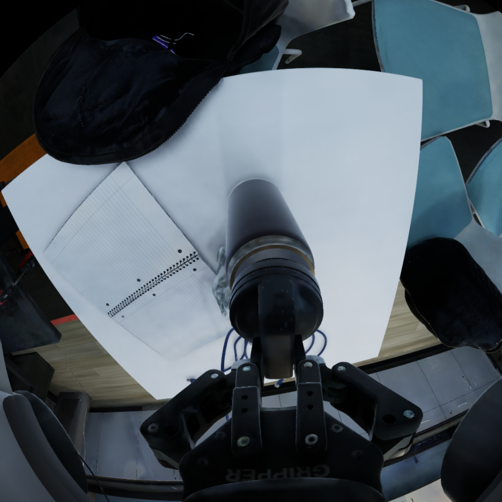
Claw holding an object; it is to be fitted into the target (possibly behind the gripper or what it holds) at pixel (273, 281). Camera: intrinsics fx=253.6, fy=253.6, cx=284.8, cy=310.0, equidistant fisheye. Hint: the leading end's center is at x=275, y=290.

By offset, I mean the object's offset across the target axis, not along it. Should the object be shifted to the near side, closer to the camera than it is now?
Yes
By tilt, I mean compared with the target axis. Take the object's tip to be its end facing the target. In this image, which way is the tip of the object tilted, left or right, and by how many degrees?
Right, 7 degrees
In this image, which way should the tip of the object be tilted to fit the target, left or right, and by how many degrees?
Left, 7 degrees
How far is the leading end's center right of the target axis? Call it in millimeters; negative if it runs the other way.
0.4
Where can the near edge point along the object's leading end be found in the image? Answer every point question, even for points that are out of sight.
x=268, y=258
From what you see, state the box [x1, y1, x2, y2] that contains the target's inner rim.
[234, 248, 310, 309]
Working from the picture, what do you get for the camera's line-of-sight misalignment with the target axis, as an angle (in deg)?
39°
